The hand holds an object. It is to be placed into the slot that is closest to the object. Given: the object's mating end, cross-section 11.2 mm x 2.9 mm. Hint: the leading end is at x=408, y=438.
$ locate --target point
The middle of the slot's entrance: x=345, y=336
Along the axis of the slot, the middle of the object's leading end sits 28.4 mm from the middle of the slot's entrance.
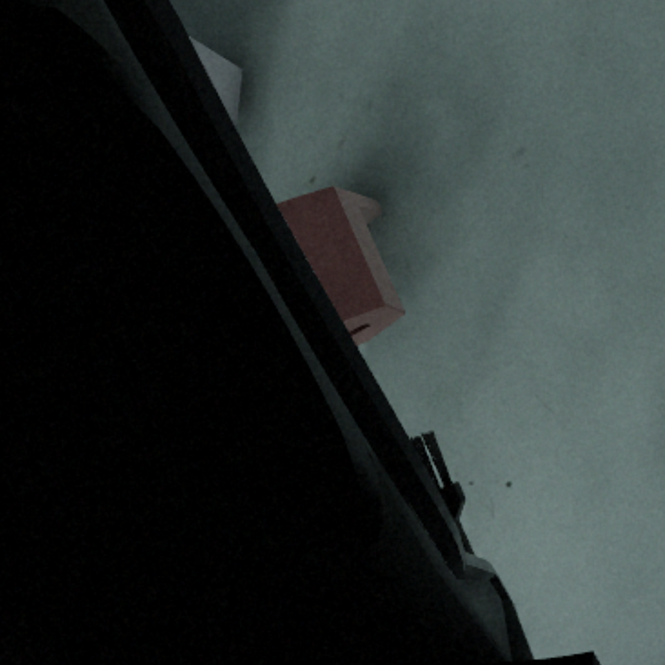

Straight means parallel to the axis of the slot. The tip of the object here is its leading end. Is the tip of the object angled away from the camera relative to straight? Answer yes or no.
yes

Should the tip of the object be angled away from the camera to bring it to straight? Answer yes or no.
no

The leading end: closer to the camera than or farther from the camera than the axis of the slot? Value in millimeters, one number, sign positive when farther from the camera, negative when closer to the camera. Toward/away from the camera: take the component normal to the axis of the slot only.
-9

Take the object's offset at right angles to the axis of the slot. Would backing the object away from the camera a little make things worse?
No

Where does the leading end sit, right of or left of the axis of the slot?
Right

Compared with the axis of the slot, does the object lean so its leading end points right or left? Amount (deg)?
Right, 1.6 degrees

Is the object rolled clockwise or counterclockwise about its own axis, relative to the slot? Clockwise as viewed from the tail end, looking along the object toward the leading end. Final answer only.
Counterclockwise
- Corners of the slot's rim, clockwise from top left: x=319, y=348, x=365, y=323, x=371, y=325, x=327, y=349
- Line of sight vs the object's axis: 83.9 degrees
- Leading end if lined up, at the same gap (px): x=393, y=446
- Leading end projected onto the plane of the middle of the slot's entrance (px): x=357, y=321
